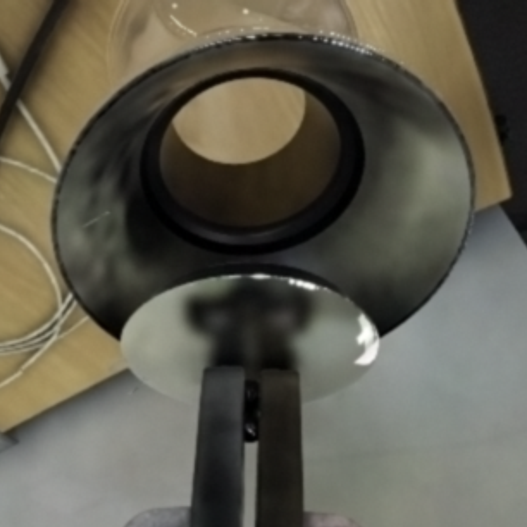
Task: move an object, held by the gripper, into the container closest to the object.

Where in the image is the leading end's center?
(249, 326)
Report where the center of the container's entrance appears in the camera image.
(274, 242)
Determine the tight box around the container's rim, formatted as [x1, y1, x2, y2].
[64, 42, 470, 368]
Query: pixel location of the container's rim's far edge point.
(289, 366)
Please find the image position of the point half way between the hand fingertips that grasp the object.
(250, 398)
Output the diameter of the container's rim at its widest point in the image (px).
410
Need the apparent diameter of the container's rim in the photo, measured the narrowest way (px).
322
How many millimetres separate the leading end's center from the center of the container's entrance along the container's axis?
5.8 mm
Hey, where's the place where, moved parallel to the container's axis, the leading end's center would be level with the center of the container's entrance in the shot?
(247, 306)
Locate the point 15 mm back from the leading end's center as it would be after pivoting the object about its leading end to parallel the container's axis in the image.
(257, 386)
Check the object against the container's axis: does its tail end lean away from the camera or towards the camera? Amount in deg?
7.6° away
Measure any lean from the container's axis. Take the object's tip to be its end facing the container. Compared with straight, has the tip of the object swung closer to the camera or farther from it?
closer
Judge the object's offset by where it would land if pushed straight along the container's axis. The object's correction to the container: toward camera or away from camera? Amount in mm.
Toward camera, 16.2 mm.
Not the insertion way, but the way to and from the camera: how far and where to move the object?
16.2 mm closer to the camera
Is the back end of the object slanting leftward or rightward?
It slants leftward.
